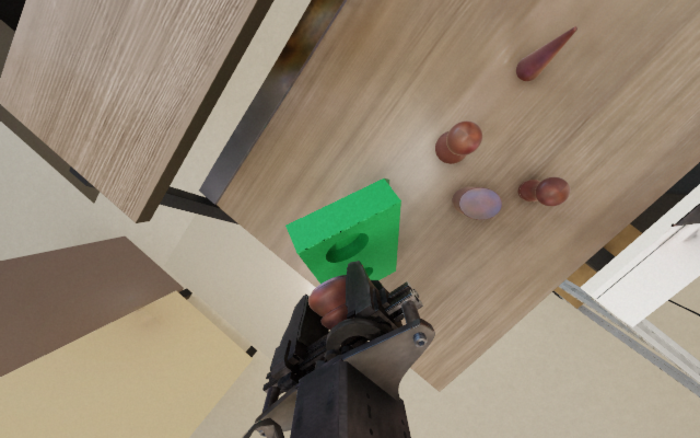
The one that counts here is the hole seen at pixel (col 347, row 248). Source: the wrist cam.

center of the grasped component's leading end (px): [330, 285]
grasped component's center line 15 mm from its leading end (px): [339, 306]
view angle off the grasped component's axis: 74 degrees
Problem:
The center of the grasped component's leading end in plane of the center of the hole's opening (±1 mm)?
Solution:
no
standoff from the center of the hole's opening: 23.9 mm
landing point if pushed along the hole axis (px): [316, 256]
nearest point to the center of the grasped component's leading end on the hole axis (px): [362, 275]
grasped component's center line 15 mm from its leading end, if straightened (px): [339, 306]
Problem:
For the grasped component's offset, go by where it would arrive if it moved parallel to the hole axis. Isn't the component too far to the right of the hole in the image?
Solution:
No
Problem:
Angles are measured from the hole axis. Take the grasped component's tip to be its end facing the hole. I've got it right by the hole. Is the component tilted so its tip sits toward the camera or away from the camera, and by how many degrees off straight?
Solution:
Tip toward the camera, 4°
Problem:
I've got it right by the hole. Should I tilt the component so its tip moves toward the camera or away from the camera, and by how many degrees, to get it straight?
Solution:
Tip away from the camera, 4°
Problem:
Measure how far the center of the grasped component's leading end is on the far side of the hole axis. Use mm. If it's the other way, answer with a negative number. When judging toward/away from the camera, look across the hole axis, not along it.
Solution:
-12.3
